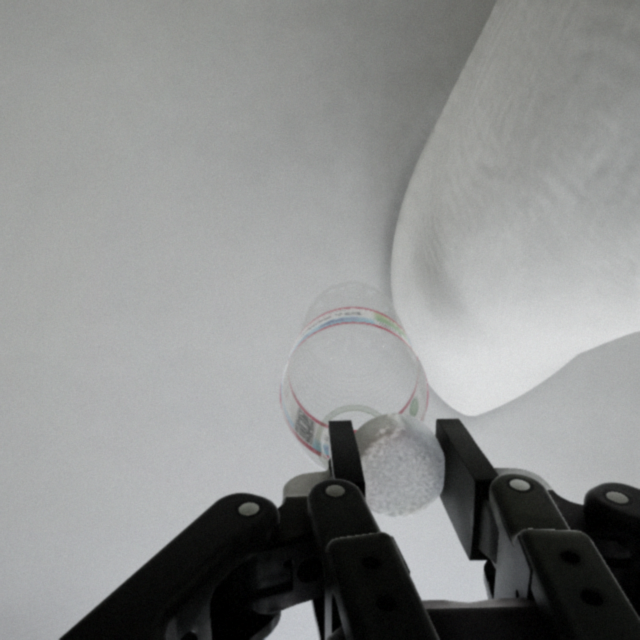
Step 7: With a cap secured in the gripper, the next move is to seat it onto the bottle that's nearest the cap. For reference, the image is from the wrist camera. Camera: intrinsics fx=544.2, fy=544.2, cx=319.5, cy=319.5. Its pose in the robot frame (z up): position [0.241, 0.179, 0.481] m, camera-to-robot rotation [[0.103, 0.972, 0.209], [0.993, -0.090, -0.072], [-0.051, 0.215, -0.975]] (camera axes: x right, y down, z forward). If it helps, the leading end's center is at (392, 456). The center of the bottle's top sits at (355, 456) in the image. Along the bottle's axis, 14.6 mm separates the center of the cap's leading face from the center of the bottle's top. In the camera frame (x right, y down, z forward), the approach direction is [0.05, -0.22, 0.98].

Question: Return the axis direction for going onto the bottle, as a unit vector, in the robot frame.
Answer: [0.00, 0.00, -1.00]

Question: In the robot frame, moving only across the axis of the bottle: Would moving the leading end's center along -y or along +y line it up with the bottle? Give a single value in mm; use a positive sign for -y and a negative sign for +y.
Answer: 11.7

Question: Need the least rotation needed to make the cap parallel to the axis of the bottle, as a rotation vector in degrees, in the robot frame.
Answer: [5, 0, 0]

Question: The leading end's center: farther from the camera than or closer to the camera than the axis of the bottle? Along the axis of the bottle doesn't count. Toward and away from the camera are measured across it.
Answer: closer

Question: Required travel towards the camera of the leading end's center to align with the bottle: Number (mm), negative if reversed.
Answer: -6.2

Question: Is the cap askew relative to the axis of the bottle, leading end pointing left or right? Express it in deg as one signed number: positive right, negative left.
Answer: -5
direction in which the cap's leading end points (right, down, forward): [-0.04, -0.21, 0.98]
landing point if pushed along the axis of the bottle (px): (389, 436)
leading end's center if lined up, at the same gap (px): (355, 478)
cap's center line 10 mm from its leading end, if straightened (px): (395, 473)
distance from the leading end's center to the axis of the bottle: 13.2 mm
